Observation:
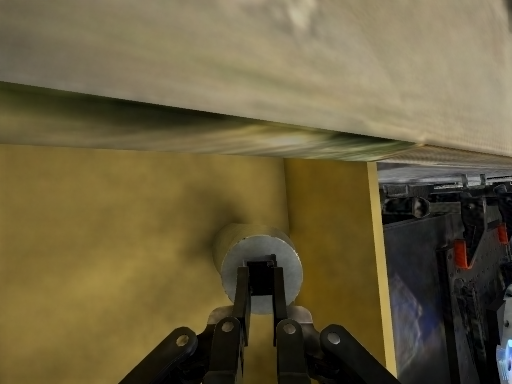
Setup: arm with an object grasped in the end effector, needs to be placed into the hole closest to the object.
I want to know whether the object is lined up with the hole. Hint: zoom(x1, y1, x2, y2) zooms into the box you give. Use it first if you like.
zoom(210, 220, 310, 320)
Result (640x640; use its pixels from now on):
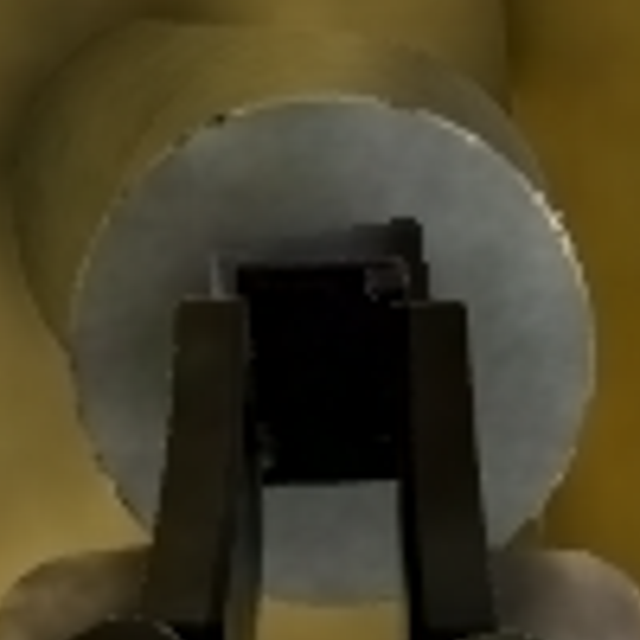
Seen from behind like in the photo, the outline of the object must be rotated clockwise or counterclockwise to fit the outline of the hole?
counterclockwise
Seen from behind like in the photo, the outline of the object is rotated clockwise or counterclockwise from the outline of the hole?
clockwise
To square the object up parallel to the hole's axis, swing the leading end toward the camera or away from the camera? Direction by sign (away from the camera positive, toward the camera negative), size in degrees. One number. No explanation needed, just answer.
4
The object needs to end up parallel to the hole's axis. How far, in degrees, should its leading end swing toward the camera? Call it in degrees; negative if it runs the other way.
-4
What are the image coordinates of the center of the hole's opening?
x=329, y=355
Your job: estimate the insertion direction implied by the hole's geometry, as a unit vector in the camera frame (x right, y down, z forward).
[0.04, -0.07, 1.00]
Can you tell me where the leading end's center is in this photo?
x=319, y=356
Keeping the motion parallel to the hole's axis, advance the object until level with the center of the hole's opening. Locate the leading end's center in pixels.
x=320, y=340
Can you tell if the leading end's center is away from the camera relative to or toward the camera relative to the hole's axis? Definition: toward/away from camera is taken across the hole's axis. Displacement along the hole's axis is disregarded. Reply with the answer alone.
toward
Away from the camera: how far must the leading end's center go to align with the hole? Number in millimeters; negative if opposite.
1.5
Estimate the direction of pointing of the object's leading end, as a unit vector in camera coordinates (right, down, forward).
[0.01, -0.14, 0.99]
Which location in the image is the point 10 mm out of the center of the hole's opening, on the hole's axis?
x=328, y=396
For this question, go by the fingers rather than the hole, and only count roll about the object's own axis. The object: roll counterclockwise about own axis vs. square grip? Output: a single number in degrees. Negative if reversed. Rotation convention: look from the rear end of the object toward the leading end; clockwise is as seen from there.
-1
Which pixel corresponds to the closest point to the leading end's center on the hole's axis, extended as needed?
x=329, y=371
